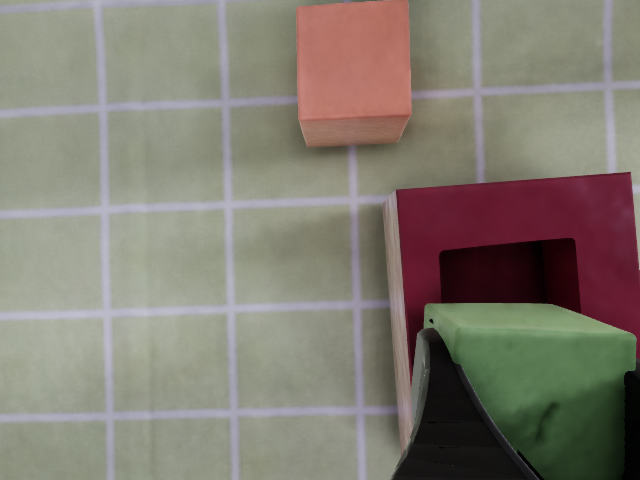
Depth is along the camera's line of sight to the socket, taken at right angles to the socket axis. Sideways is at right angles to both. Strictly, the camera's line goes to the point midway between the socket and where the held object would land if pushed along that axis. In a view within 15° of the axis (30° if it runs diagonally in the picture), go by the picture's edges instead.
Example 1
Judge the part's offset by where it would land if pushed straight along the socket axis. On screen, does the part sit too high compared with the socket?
No

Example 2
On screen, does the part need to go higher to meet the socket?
Yes

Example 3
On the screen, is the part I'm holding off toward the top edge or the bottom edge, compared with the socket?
bottom

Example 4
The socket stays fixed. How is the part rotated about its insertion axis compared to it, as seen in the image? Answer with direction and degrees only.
clockwise 6 degrees

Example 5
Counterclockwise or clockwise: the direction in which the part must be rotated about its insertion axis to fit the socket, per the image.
counterclockwise
